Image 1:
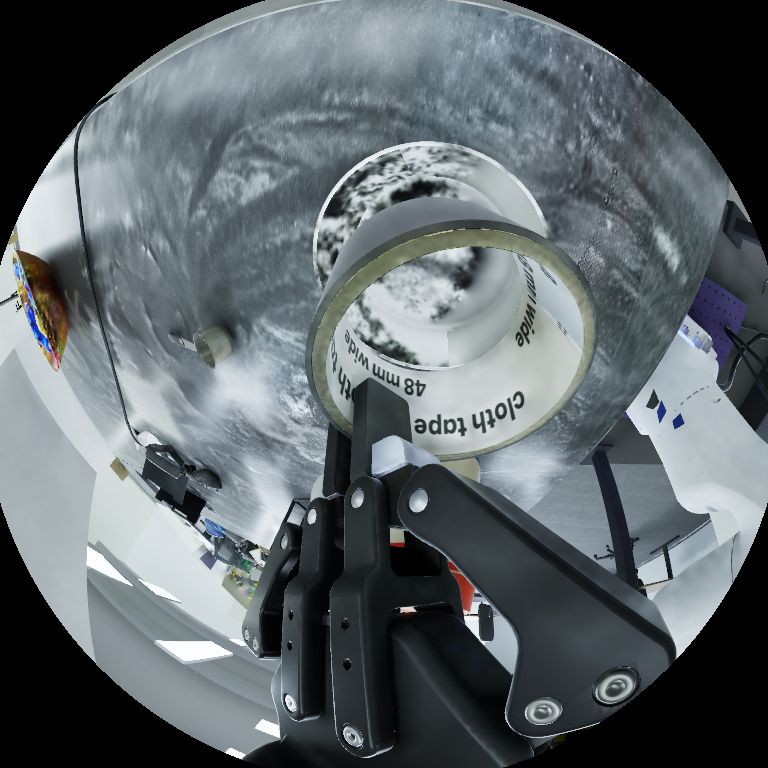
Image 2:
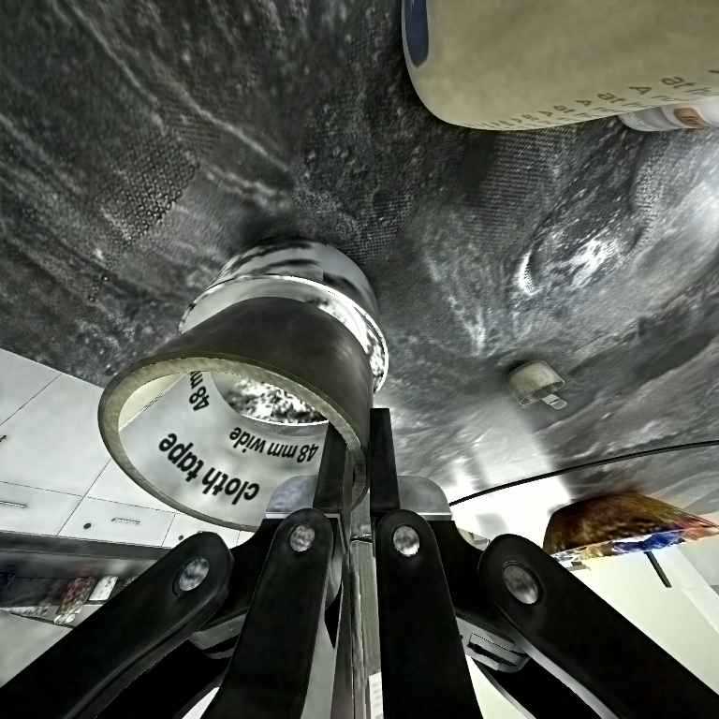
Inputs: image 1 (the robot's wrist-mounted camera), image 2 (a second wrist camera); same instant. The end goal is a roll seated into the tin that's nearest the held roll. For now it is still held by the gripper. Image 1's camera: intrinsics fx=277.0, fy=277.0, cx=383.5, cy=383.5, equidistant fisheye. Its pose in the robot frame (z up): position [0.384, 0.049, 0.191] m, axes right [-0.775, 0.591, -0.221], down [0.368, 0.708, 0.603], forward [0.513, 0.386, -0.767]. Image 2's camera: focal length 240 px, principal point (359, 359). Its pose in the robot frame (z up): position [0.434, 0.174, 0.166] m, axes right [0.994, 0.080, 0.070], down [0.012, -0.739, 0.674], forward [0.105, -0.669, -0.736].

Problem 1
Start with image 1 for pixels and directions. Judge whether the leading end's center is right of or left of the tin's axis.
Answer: Right

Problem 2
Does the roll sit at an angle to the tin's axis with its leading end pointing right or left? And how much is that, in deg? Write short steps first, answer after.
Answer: Leading end at (436, 301)
30 mm back along its center line: (451, 342)
If it were straight, that would be at (430, 333)
The difference has a component of 22.5 px right
At about 3.06 px/mm, that's 22.5 / 3.06 = 7.4 mm
Its back end leans asin(7.4 / 30) = 14° that way, so its leading end points left
So: Left, 14°

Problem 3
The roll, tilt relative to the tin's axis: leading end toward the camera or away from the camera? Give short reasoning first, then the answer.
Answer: Leading end at (436, 301)
30 mm back along its center line: (451, 342)
If it were straight, that would be at (430, 333)
The difference has a component of 4.3 px away from the camera
At about 2.71 px/mm, that's 4.3 / 2.71 = 1.6 mm
Its back end leans asin(1.6 / 30) = 3° that way, so its leading end points toward the camera
So: Toward

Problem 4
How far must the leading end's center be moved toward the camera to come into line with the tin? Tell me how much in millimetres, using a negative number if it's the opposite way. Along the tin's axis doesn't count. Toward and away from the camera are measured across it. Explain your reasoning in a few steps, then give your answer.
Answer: Image 1: leading end at (436, 301), tin at (429, 265)
Image 2: leading end at (287, 382), tin at (290, 370)
Let g be the gap along the axis, d the offset away from image 1's camera, and s the offset to the right in image 1
s ≈ 6.4 mm
In image 1 it looks 13.4 mm out along the axis: 0.24 g + 0.97 d - 0.1 s = 13.4
In image 2 it looks 6.0 mm out along the axis: 0.72 g - 0.59 d - 0.36 s = 6.0
Solving: g = 19.5 mm, d = 9.7 mm
So: 9.7
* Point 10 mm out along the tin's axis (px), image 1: (428, 270)
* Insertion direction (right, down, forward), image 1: [0.22, -0.60, 0.77]
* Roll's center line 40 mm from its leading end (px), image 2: (253, 445)
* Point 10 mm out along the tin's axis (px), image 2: (287, 383)
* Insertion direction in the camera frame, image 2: [-0.07, -0.67, 0.74]
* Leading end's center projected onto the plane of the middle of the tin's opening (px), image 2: (292, 356)
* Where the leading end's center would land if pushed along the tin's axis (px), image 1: (438, 287)
